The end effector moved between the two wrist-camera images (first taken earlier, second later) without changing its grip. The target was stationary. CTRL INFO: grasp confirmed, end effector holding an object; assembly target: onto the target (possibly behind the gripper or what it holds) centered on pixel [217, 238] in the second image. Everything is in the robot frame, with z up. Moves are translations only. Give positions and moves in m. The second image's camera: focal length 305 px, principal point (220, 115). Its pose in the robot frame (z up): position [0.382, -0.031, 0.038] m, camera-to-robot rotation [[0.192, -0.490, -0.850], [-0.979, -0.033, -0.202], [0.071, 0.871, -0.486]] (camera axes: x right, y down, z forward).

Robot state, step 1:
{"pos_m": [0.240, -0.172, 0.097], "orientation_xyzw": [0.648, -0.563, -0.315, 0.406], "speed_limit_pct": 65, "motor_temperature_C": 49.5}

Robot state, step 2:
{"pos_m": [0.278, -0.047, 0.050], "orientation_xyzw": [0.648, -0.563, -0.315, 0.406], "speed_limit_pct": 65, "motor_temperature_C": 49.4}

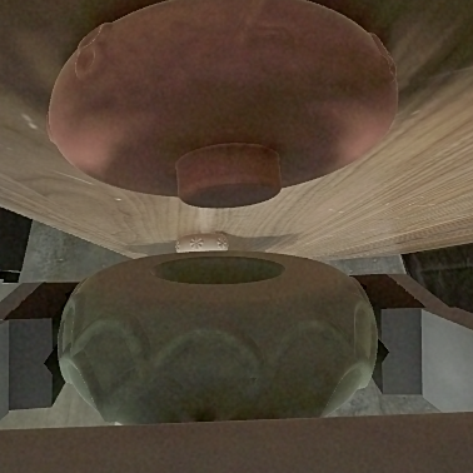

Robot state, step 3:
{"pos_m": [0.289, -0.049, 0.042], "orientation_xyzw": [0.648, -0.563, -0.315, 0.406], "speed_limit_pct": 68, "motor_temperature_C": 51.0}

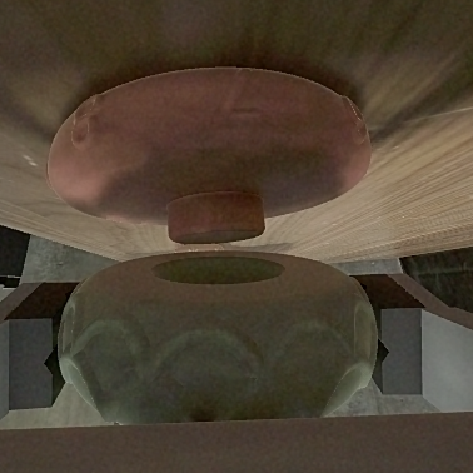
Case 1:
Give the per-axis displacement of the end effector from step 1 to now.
[0.049, 0.123, -0.055]

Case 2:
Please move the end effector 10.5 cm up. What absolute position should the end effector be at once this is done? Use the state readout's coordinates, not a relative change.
[0.289, -0.049, 0.147]

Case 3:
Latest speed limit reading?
68%
